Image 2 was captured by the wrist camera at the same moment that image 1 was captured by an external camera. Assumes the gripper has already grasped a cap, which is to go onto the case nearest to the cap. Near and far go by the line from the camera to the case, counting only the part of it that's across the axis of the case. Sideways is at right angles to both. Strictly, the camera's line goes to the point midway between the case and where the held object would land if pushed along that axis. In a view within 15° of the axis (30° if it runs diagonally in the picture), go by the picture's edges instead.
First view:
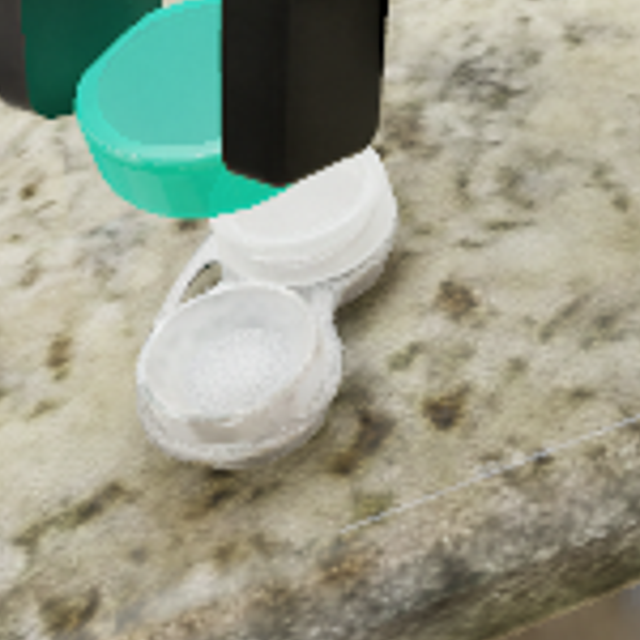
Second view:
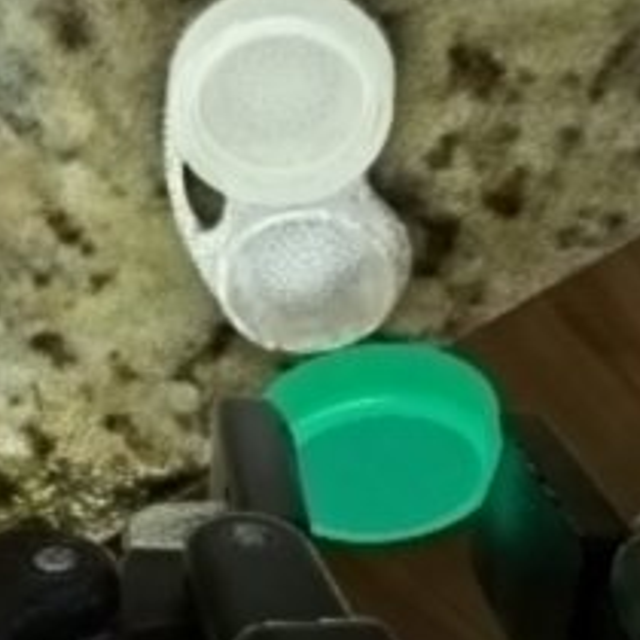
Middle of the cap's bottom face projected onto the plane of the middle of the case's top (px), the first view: (297, 325)
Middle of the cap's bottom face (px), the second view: (372, 423)
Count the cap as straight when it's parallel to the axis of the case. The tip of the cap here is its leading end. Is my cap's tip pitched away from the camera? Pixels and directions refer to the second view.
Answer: No.
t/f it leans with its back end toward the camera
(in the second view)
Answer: false
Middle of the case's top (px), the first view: (228, 347)
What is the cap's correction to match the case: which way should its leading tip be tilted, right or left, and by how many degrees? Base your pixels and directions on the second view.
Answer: Right, 4 degrees
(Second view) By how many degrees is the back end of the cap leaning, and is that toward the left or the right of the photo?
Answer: 4°, toward the right.
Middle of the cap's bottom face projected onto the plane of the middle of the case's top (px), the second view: (364, 252)
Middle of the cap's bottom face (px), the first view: (221, 124)
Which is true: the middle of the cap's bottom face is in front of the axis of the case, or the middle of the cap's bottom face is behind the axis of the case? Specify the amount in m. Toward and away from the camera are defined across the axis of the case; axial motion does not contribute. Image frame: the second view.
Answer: In front, 0.0061 m
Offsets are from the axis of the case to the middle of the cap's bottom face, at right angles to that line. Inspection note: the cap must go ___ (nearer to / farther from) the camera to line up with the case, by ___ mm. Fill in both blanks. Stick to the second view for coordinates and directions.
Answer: Farther from, 6.1 mm
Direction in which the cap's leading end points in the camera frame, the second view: [0.05, -0.75, 0.66]
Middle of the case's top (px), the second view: (306, 286)
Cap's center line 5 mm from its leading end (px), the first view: (208, 94)
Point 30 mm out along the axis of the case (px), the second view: (305, 421)
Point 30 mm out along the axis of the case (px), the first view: (157, 192)
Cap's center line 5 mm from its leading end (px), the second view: (376, 454)
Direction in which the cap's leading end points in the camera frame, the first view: [0.10, 0.58, 0.81]
